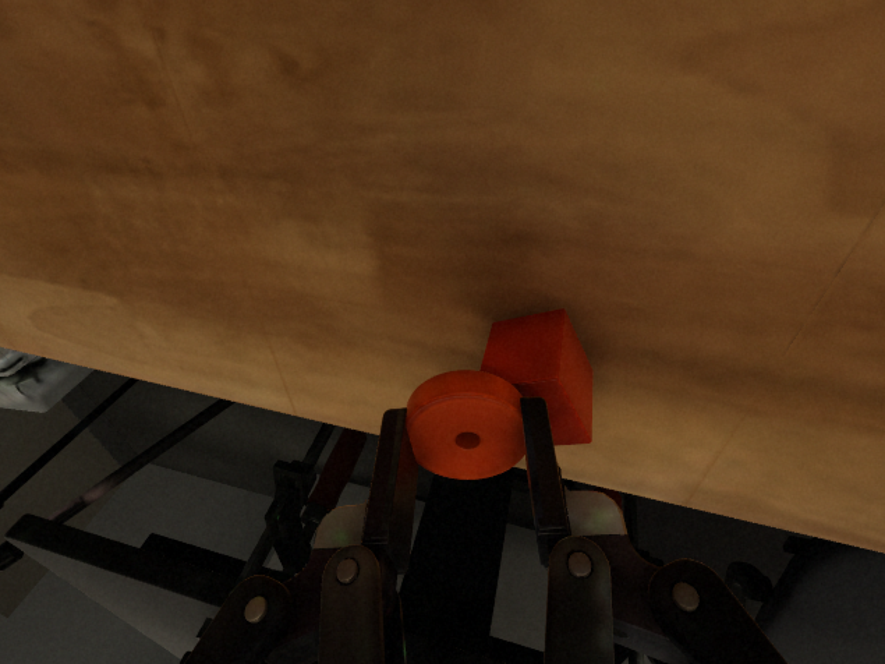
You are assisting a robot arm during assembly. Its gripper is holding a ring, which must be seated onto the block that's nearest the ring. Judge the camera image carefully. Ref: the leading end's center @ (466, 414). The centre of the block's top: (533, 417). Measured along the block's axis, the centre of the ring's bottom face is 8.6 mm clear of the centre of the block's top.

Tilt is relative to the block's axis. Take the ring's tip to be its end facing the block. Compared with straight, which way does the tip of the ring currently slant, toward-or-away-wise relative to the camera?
Away from the camera

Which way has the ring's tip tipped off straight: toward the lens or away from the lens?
Away from the lens, by 8°.

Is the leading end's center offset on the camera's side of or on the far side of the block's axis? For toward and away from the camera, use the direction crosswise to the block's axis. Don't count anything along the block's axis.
Camera's side

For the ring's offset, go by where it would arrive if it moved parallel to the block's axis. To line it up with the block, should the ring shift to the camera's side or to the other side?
the other side

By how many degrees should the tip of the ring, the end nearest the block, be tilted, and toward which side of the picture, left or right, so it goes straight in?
12° to the right

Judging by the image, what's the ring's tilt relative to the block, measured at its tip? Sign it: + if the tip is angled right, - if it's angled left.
-12°

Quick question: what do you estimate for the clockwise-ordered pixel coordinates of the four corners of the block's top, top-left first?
(472, 389), (557, 377), (593, 445), (512, 450)

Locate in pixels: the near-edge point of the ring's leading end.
(471, 368)

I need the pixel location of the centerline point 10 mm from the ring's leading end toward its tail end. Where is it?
(466, 440)

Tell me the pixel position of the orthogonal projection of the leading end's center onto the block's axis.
(529, 440)

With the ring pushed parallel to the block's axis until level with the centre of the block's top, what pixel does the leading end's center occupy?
(472, 392)

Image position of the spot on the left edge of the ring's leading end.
(406, 408)

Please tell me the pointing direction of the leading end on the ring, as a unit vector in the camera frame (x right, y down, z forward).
[0.03, -0.52, 0.85]

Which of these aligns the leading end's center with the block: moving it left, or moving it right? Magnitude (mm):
20 mm right
